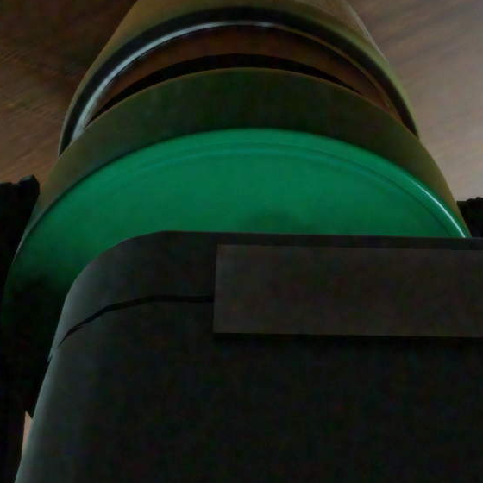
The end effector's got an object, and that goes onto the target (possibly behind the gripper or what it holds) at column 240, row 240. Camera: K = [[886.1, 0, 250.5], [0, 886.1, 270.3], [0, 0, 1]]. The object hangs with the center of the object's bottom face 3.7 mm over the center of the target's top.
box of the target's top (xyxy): [49, 53, 428, 394]
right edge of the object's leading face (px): [458, 270]
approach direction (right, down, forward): [0.00, -0.47, 0.88]
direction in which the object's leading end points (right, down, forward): [-0.02, -0.56, 0.83]
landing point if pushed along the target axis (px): [245, 260]

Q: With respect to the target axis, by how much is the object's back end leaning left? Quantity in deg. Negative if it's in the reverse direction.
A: -1

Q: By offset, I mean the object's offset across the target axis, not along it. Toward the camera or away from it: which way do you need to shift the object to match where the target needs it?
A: Toward

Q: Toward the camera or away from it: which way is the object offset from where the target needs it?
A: Away

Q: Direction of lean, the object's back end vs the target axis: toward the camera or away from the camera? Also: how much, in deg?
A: away, 6°

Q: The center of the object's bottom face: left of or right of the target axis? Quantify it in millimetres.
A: right, 1 mm
